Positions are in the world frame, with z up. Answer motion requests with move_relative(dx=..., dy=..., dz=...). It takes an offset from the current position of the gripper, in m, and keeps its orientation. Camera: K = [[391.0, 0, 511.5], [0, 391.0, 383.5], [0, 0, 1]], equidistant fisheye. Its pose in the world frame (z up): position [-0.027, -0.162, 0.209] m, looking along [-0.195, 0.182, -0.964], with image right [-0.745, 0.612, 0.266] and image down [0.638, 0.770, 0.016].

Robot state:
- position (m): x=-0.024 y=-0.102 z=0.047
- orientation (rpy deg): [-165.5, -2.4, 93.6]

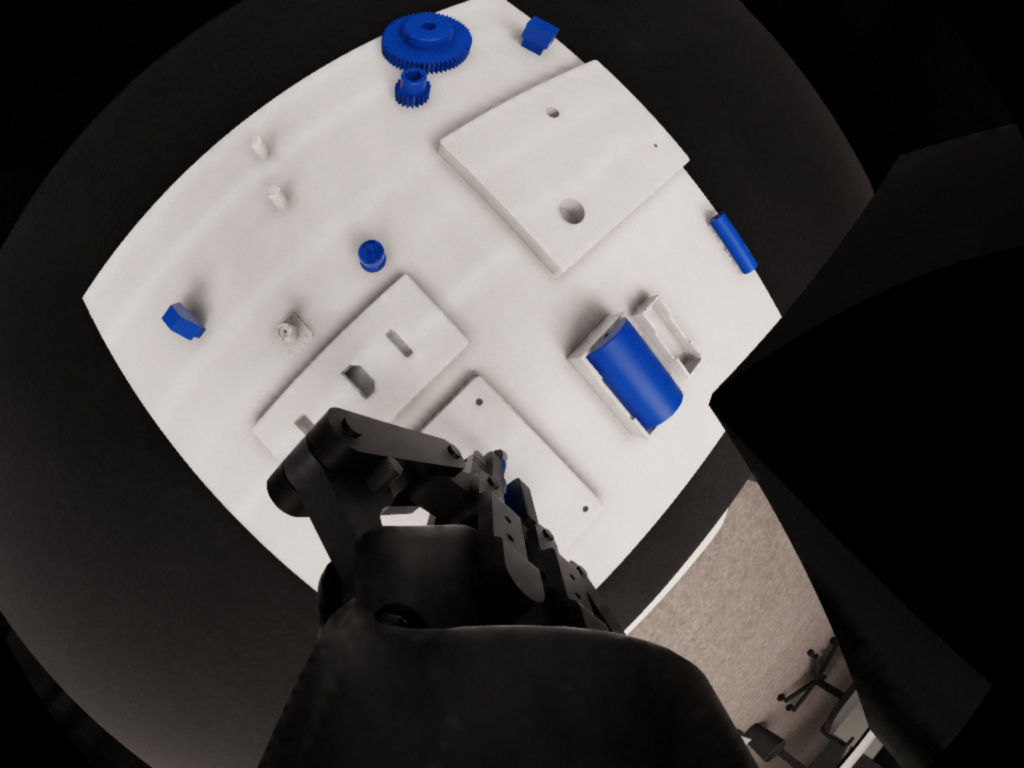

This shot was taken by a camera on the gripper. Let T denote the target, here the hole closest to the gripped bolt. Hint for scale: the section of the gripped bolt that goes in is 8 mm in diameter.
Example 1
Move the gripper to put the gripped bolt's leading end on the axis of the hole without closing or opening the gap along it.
move_relative(dx=-0.003, dy=0.002, dz=0.000)
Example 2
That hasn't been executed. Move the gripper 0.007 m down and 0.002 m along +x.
move_relative(dx=0.002, dy=0.000, dz=-0.007)
